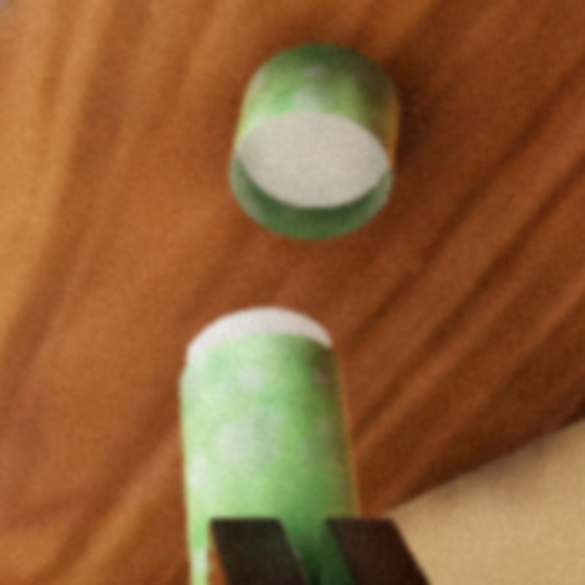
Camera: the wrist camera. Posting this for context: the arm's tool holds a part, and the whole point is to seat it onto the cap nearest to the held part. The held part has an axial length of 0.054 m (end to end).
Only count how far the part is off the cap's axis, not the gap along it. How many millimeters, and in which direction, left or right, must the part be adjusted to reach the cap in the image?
2.7 mm, right
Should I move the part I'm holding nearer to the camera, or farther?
I should move it nearer.
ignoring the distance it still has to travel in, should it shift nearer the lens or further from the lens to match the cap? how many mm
nearer the lens, 12.3 mm
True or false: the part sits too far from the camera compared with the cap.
True
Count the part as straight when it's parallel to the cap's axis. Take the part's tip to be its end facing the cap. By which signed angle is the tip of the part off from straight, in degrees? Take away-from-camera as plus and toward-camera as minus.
-9.8°
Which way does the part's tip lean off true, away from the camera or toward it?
Toward
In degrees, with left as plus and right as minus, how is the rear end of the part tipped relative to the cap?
-12.7°
